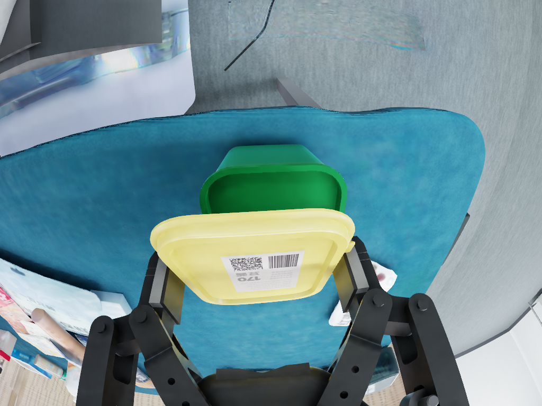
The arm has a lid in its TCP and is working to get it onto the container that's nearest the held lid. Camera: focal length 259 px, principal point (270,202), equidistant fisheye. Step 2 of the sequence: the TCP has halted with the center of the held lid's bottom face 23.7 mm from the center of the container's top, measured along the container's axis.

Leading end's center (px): (258,268)
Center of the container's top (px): (276,242)
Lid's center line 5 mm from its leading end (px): (259,278)
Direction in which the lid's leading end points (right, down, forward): [-0.08, -0.81, 0.58]
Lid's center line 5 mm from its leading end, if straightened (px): (258,276)
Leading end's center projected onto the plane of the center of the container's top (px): (256,235)
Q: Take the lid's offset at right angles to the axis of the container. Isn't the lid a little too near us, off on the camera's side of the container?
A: Yes
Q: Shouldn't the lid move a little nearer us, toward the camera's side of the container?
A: No
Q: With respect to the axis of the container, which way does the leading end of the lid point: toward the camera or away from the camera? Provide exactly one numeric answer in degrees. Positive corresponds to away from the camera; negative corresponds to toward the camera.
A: -20
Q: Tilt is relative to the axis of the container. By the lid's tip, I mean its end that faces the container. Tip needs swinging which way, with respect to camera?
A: Away from the camera.
